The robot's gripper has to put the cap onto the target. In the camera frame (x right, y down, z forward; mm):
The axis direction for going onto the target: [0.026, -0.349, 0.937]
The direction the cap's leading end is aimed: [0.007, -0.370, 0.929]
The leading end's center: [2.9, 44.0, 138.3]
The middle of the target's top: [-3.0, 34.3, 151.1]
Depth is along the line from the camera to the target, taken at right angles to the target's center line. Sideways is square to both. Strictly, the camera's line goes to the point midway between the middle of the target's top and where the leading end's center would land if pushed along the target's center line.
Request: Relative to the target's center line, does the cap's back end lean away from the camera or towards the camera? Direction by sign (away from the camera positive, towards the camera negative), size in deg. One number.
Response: 1

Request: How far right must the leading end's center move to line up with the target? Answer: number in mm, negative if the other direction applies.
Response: -6

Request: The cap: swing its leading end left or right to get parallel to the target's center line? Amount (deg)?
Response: Right, 1°

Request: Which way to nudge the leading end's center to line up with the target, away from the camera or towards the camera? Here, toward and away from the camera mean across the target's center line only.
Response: Towards
